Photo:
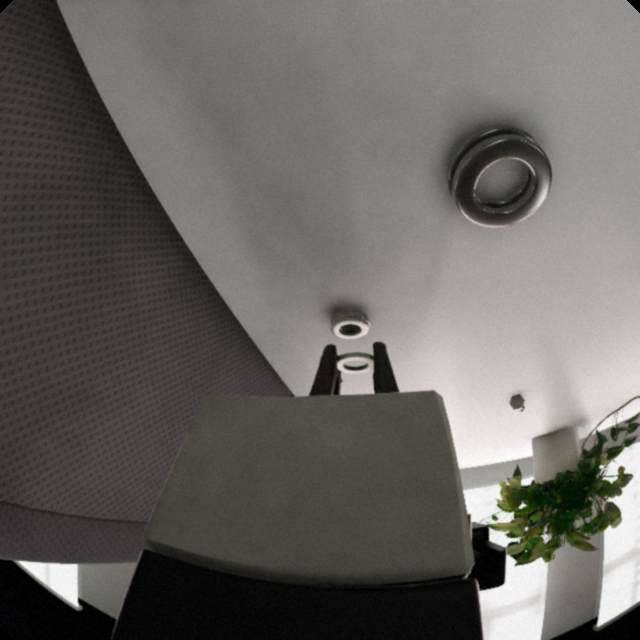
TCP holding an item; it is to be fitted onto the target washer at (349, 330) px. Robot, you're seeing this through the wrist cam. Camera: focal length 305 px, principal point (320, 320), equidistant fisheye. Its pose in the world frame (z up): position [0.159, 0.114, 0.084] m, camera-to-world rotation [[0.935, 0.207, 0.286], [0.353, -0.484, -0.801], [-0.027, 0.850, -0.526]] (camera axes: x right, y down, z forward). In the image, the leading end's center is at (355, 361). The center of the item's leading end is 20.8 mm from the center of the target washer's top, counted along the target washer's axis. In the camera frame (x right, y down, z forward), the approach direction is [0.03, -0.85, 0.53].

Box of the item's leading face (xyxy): [333, 352, 376, 370]
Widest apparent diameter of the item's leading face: 43 px
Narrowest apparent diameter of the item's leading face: 18 px
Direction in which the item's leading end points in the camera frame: [0.04, -0.85, 0.53]
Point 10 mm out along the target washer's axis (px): (350, 347)
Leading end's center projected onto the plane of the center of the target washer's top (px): (354, 322)
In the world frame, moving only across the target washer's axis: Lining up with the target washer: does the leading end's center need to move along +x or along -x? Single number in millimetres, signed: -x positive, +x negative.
-1.4
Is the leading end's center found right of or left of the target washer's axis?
Right
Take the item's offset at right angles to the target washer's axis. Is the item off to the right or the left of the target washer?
It's off to the right.
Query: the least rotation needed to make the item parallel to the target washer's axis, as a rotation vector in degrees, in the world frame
[0, 1, 0]
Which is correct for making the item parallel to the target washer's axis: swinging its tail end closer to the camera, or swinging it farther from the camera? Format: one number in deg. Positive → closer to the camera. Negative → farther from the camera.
-0.6
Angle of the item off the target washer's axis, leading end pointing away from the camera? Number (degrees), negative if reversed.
0.6
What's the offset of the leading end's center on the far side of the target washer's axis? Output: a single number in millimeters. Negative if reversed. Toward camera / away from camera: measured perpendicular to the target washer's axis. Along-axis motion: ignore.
-7.6
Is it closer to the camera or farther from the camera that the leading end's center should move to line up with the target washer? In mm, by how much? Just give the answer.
7.6 mm farther
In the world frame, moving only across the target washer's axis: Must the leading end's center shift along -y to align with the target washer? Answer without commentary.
Yes
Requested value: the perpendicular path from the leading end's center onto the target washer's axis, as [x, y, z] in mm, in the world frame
[1.4, -7.7, 0.0]
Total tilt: 0.7°
